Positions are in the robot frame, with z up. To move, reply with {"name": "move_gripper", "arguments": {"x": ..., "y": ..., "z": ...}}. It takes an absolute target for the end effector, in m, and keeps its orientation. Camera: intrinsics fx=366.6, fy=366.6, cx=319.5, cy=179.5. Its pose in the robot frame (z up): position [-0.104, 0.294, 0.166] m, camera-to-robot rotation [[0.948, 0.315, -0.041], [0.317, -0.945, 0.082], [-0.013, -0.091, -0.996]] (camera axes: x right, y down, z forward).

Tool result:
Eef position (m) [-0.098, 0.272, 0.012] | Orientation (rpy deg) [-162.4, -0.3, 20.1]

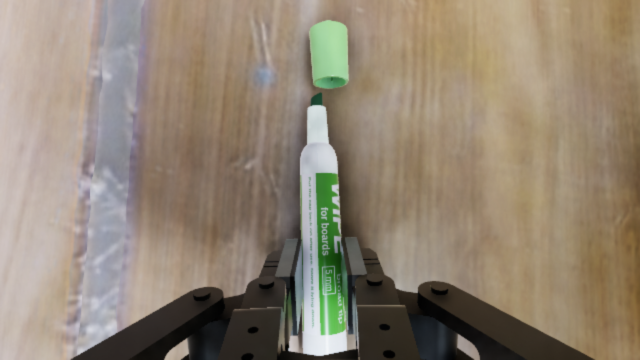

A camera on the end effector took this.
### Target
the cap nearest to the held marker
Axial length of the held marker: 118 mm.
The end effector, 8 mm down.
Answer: {"name": "move_gripper", "arguments": {"x": -0.098, "y": 0.272, "z": 0.004}}
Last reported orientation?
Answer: [-162.4, -0.3, 20.1]
